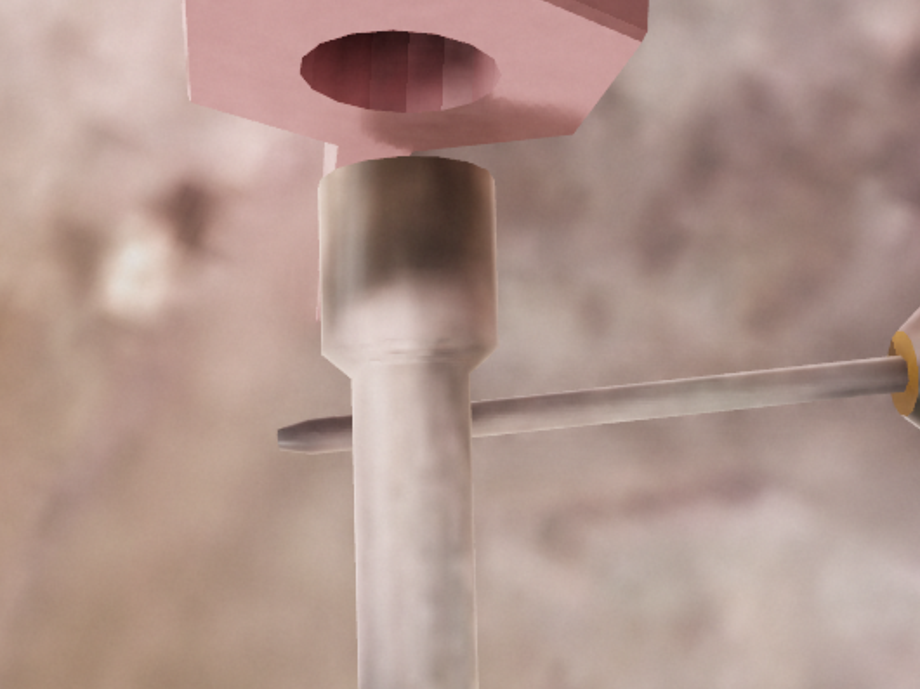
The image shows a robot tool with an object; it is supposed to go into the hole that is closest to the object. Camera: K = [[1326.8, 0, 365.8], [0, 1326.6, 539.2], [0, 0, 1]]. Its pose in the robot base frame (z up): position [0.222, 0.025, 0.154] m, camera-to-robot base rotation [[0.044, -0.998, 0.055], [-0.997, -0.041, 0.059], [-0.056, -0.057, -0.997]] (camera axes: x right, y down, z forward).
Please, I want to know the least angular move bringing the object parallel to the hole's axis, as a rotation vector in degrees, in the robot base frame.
[0, 1, -4]
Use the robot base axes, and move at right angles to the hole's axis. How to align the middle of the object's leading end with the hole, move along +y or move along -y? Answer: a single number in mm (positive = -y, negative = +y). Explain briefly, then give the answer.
Move right ≈ -0.7 mm, along [0.00, -1.00, -0.04]
Move farther from the camera ≈ -7.1 mm, along [0.00, 0.04, -1.00]
y: -0.7 × -1.0 + -7.1 × 0.04 = 0.4 mm
=> -0.4
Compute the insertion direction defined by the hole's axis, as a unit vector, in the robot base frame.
[1.00, 0.00, 0.00]
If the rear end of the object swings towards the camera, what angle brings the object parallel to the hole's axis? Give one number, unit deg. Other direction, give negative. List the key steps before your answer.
If it were straight, the object would be seen about 72° from end-on
It's seen about 73° from end-on
Its rear end leans 73 - 72 = 1° farther from the camera, so its leading end points closer to the camera
=> 1
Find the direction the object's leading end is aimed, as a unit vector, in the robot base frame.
[1.00, 0.07, 0.01]
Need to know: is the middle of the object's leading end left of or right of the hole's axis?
Right
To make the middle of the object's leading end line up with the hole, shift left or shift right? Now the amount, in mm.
Left, 0.7 mm
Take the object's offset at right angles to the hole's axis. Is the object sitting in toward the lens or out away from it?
out
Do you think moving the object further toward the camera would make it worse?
No
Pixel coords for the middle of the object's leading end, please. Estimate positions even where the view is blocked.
(405, 185)
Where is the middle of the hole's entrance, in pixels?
(399, 74)
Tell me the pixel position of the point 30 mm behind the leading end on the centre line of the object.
(416, 628)
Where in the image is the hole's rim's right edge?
(501, 78)
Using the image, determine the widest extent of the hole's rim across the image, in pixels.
199 px
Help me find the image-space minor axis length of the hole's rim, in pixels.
81 px
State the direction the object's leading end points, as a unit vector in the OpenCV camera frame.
[-0.02, -1.00, 0.04]
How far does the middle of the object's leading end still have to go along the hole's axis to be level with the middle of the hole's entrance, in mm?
4.7 mm
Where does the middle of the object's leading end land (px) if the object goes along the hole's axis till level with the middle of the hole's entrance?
(408, 117)
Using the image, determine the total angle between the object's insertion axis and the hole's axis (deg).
4°
